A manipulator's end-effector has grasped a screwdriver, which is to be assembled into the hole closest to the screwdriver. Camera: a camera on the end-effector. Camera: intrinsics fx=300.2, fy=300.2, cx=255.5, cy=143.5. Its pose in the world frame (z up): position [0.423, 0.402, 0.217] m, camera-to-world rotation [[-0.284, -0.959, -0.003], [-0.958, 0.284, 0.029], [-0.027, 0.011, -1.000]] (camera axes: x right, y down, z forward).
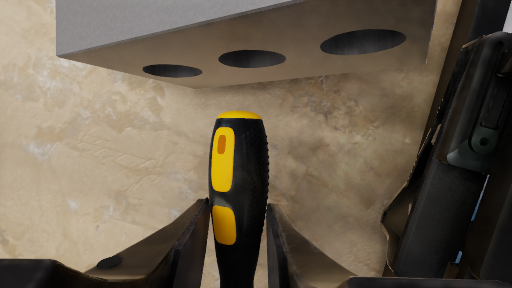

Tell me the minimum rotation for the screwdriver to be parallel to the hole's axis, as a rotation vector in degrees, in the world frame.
[0, 1, 1]
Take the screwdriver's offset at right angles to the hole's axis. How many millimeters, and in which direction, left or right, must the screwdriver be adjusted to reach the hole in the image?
6.1 mm, right
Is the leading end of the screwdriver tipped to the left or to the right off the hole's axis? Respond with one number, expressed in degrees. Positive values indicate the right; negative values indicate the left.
1.3
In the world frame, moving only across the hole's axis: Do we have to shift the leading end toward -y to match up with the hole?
yes
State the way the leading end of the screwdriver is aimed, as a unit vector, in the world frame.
[0.95, -0.30, 0.02]
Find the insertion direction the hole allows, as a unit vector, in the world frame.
[0.96, -0.28, 0.00]
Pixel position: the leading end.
(239, 110)
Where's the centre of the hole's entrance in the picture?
(252, 60)
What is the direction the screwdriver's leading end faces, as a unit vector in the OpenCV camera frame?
[0.02, -1.00, -0.03]
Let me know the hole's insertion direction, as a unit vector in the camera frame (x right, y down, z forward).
[-0.01, -1.00, -0.01]
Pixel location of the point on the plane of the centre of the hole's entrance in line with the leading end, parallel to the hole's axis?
(239, 61)
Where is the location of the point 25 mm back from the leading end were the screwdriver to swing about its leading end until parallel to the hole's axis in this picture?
(239, 163)
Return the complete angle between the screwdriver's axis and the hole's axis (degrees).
1.7
